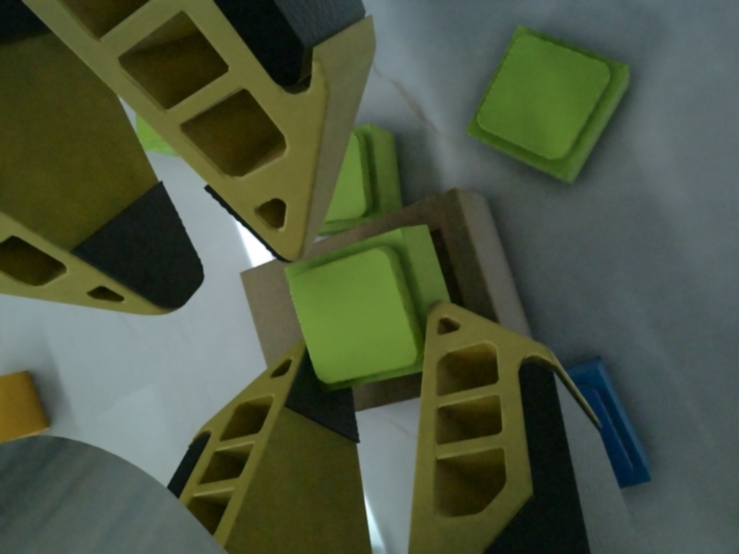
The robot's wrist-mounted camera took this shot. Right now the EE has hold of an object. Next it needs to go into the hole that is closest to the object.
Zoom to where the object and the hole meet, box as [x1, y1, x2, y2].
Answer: [270, 140, 530, 400]
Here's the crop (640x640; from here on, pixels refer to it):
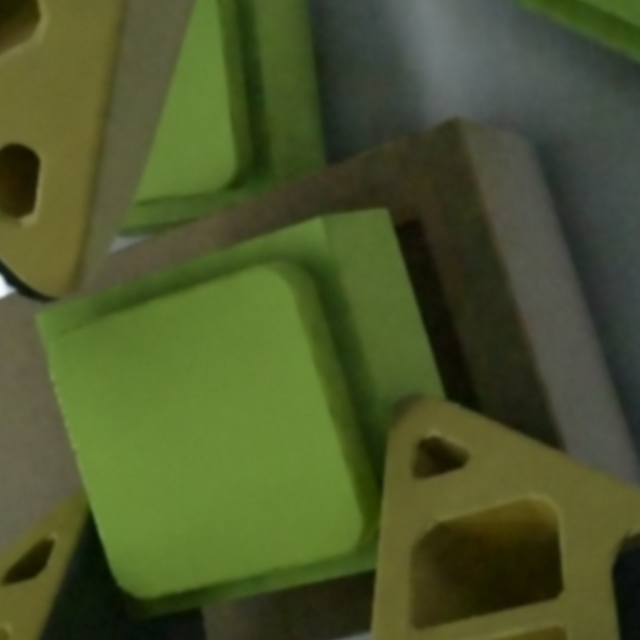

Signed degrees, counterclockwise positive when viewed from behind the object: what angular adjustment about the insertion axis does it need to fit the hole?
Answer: +1.9
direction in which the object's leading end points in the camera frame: [0.40, -0.13, 0.91]
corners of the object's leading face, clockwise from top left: [125, 294], [387, 207], [479, 506], [210, 567]
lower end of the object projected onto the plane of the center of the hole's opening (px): [328, 386]

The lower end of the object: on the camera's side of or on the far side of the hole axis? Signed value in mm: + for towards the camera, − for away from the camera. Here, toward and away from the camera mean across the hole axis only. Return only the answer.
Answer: 0

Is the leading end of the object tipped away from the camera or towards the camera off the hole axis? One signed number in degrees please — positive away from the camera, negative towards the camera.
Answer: 0.4
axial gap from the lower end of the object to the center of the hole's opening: 10 mm
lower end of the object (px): [294, 395]
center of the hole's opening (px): [327, 387]
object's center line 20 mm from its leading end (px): [216, 431]

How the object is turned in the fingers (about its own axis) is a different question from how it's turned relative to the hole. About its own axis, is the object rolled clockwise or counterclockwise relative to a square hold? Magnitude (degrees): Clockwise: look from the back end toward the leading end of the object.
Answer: clockwise, 1.2 degrees
